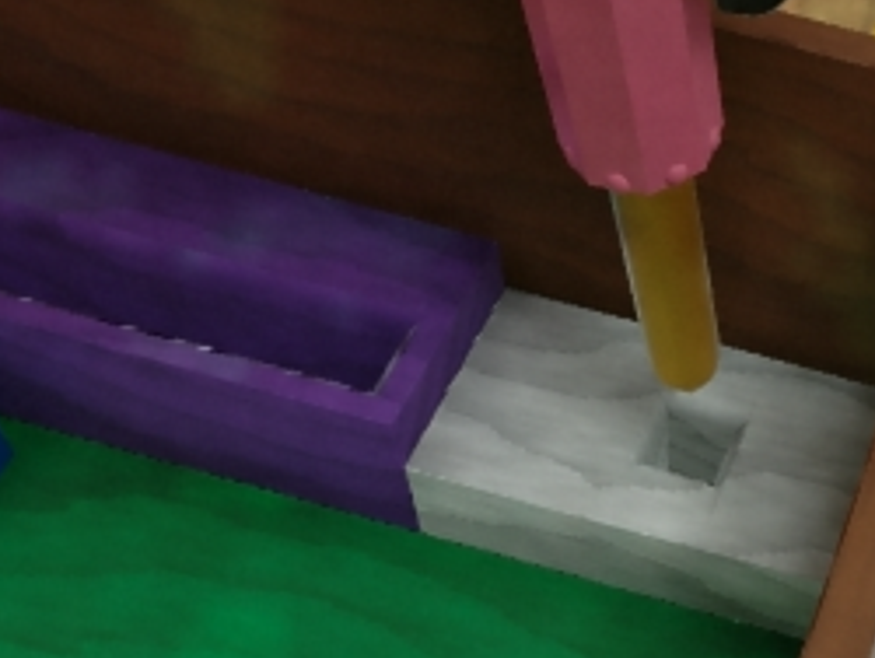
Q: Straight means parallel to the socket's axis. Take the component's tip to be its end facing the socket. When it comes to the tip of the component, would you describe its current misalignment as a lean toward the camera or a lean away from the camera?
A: Away

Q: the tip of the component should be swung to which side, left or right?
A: left
